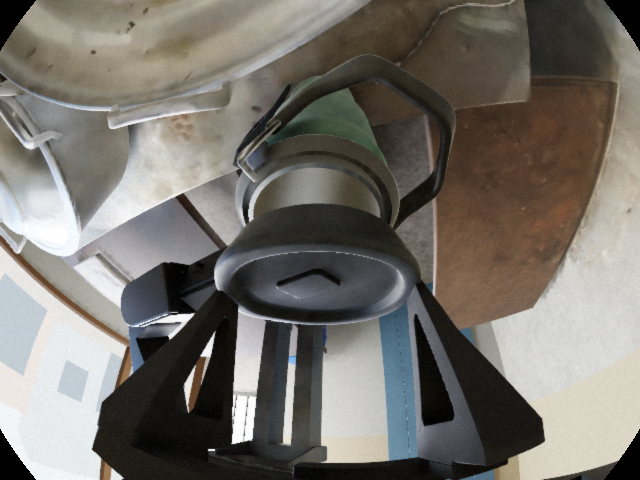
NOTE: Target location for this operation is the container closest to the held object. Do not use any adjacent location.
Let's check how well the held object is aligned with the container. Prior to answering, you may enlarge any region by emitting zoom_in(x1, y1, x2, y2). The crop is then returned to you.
zoom_in(190, 100, 480, 390)
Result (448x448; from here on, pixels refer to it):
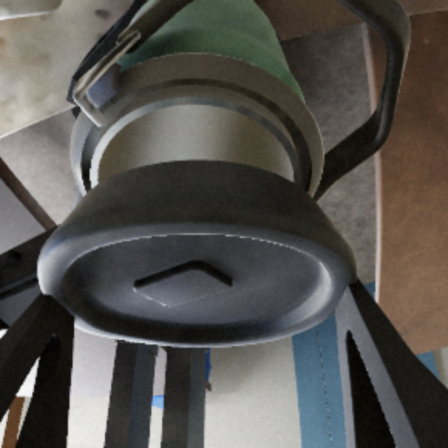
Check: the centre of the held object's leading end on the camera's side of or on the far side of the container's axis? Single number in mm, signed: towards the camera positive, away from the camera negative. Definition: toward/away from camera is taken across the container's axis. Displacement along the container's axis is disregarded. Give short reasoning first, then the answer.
Leading end at [192, 245], container at [195, 190]
Gap along the axis ≈ 19.6 mm
Pushed straight on, it lands at [194, 199]
Its miss has a component of 8.4 px away from the camera
Scale that way ≈ 2.21 px/mm
Offset = 8.4 / 2.21 = 3.8 mm
Answer: -3.8
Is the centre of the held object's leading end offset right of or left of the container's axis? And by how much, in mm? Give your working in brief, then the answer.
Leading end at [192, 245], container at [195, 190]
Gap along the axis ≈ 19.6 mm
Pushed straight on, it lands at [194, 199]
Its miss has a component of 0.0 px left
Scale that way ≈ 3.06 px/mm
Offset = 0.0 / 3.06 = 0.0 mm
Answer: 0.0 mm
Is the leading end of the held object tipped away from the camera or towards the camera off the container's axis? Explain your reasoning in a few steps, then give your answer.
Leading end at [192, 245]
10 mm back along its center line: [192, 275]
If it were straight, that would be at [191, 273]
The difference has a component of 3.0 px away from the camera
At about 2.01 px/mm, that's 3.0 / 2.01 = 1.5 mm
Its tail end leans asin(1.5 / 10) = 9° that way, so its leading end points towards the camera
Answer: towards
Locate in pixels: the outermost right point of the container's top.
[300, 196]
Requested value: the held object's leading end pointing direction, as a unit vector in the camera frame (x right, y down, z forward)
[0.01, -0.82, 0.57]
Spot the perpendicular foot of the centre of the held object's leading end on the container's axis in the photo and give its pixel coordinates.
[193, 237]
